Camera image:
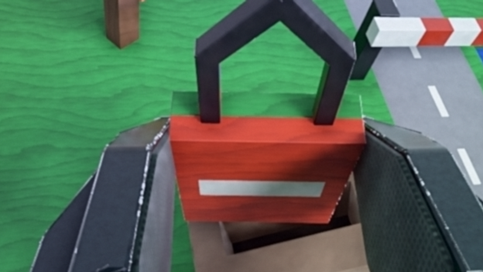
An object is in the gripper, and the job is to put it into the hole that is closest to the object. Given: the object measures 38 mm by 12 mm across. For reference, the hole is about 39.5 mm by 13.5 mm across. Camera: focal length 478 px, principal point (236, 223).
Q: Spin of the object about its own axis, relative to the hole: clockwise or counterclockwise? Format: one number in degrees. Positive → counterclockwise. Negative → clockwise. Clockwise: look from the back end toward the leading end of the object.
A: -11.5

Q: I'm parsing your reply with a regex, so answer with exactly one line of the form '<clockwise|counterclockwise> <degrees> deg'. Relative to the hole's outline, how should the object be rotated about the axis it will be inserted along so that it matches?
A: counterclockwise 11.5 deg

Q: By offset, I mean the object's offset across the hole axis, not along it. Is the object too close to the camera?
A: No.

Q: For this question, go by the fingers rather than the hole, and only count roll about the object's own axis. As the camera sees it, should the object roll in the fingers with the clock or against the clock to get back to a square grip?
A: against the clock

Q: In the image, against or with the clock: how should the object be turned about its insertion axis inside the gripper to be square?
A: against the clock

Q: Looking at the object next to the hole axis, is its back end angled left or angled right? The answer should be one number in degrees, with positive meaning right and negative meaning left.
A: 10.5

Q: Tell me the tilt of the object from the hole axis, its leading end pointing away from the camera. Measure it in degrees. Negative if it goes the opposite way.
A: 3.1

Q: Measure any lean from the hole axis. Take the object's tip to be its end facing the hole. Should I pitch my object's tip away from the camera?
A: No.
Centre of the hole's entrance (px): (288, 218)
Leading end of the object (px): (256, 202)
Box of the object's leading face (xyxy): [184, 181, 328, 223]
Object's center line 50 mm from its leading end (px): (272, 74)
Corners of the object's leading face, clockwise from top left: (186, 181), (325, 183), (328, 223), (184, 221)
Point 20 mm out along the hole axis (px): (282, 183)
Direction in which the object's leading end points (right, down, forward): [-0.02, 0.40, 0.92]
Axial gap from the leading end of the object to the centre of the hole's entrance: 9.5 mm
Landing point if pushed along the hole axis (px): (260, 217)
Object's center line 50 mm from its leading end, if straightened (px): (218, 72)
